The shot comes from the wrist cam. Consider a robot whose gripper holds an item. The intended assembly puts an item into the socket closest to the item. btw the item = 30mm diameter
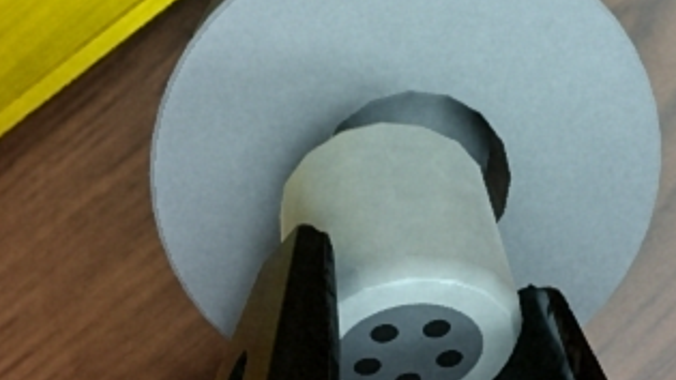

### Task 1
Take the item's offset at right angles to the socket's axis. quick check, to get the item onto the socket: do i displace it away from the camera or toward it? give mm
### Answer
away from the camera, 4.6 mm
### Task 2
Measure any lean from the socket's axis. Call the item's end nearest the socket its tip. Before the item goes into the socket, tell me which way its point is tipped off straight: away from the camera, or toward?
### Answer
Toward
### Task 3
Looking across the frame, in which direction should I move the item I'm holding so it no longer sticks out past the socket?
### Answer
To the right.
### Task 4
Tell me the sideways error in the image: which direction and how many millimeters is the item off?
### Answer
Left, 5.1 mm
